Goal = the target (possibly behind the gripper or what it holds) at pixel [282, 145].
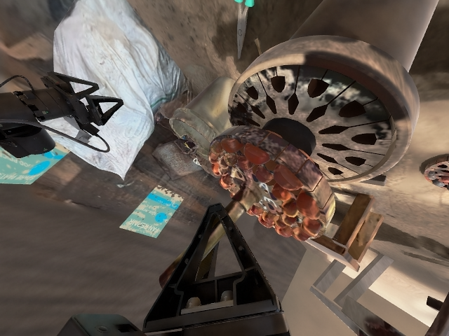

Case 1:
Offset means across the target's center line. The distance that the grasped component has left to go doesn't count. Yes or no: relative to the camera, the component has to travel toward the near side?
Yes

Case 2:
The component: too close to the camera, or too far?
Too far

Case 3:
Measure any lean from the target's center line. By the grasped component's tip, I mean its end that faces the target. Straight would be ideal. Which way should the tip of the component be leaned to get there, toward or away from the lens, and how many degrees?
Toward the lens, 10°

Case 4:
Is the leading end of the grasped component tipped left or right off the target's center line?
right

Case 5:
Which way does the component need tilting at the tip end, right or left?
Left

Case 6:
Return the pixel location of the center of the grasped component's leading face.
(264, 176)

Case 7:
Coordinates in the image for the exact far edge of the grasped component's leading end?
(251, 193)

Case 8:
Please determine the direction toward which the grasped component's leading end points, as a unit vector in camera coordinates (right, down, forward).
[0.69, -0.62, 0.36]

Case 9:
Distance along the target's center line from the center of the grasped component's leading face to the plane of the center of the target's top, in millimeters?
39.4 mm

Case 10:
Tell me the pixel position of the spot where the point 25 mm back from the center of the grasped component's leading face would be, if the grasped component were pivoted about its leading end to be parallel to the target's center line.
(252, 194)

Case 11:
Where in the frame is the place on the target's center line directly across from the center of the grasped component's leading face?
(264, 172)

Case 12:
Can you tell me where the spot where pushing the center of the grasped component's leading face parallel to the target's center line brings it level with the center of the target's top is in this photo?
(281, 150)
